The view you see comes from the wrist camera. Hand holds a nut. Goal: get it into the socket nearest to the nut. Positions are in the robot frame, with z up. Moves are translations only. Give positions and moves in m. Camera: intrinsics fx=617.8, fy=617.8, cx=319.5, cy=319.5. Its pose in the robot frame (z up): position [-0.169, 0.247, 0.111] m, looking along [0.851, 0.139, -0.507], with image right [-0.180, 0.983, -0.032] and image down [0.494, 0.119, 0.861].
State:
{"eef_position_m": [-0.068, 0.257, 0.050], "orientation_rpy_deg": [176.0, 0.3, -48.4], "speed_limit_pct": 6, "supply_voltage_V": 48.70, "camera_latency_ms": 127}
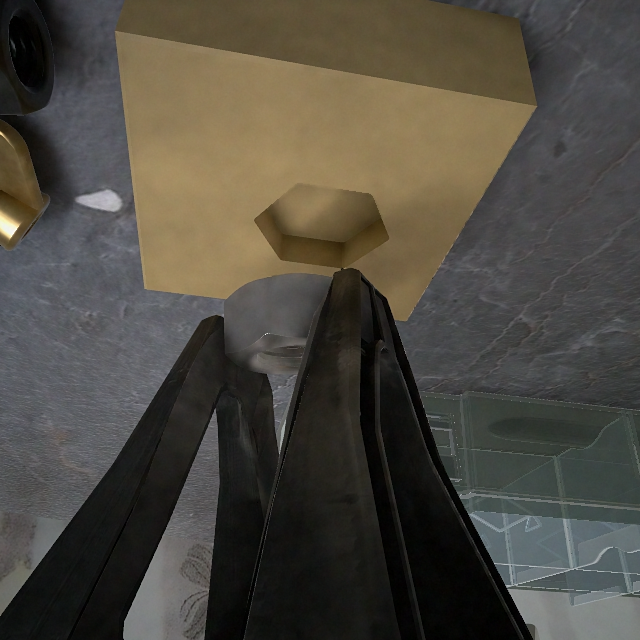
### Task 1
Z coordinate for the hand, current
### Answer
0.050
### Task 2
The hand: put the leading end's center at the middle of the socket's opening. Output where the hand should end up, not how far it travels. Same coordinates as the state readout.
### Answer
[-0.066, 0.263, 0.030]
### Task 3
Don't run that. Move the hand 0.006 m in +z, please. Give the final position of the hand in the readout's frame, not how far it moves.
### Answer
[-0.068, 0.257, 0.056]
